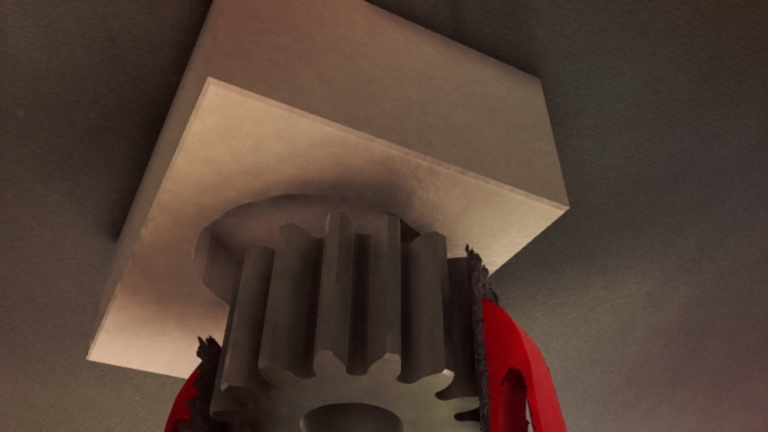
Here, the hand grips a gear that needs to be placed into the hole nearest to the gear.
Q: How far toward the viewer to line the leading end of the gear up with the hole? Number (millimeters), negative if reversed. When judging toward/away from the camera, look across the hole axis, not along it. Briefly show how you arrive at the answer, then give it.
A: Leading end at x=358, y=292, hole at x=314, y=268
Gap along the axis ≈ 7.7 mm
Pushed straight in, it lands at x=358, y=256
Its miss has a component of 13.4 px toward the viewer
Scale that way ≈ 3.03 px/mm
Offset = 13.4 / 3.03 = 4.4 mm
=> -4.4
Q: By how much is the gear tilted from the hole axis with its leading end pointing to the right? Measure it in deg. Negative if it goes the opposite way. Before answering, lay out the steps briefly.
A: Leading end at x=358, y=292
20 mm back along its center line: x=353, y=396
If it were straight, that would be at x=357, y=401
The difference has a component of 4.6 px to the left
At about 6.37 px/mm, that's 4.6 / 6.37 = 0.7 mm
Its tail end leans asin(0.7 / 20) = 2° that way, so its leading end points to the right
=> 2
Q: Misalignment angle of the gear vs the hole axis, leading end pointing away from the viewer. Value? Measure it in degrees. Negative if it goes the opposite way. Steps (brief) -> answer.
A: Leading end at x=358, y=292
20 mm back along its center line: x=353, y=396
If it were straight, that would be at x=357, y=401
The difference has a component of 4.3 px toward the viewer
At about 2.59 px/mm, that's 4.3 / 2.59 = 1.7 mm
Its tail end leans asin(1.7 / 20) = 5° that way, so its leading end points away from the viewer
=> 5
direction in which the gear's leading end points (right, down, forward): [0.01, -0.73, 0.68]
